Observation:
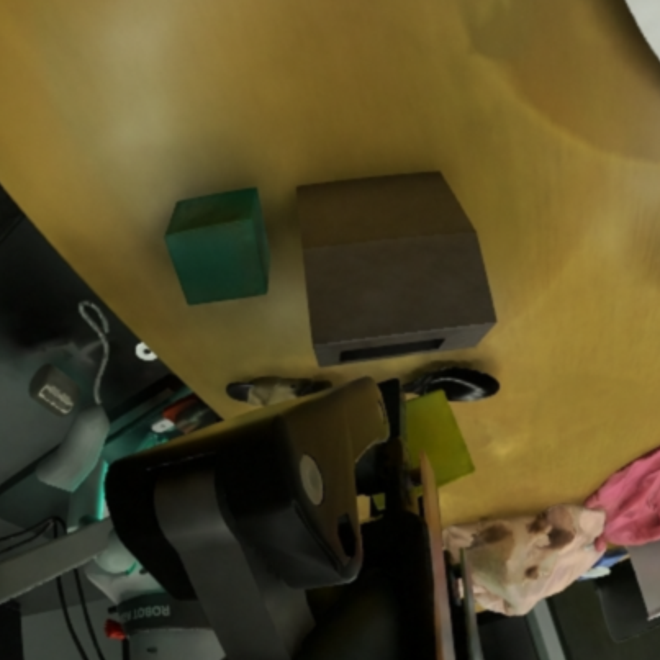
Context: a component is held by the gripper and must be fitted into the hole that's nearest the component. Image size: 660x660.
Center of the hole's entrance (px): (391, 350)

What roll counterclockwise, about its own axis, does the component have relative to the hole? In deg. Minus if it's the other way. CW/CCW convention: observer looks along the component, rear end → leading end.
10
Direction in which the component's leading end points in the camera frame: [-0.35, -0.91, 0.19]
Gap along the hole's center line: 19 mm

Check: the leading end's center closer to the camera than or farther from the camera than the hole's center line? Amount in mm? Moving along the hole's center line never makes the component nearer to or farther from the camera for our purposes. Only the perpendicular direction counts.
Hard to tell from this view: probably between 5 mm closer and 4 mm farther. I'd look again from closer, or from another side.
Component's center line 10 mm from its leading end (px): (405, 435)
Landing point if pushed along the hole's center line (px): (385, 348)
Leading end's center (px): (394, 406)

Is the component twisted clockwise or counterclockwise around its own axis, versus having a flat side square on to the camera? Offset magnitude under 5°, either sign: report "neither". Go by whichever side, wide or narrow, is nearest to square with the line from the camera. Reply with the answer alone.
neither

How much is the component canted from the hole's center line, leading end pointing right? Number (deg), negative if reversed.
-12

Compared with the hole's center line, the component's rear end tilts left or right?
Right
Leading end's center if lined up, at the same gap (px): (400, 406)
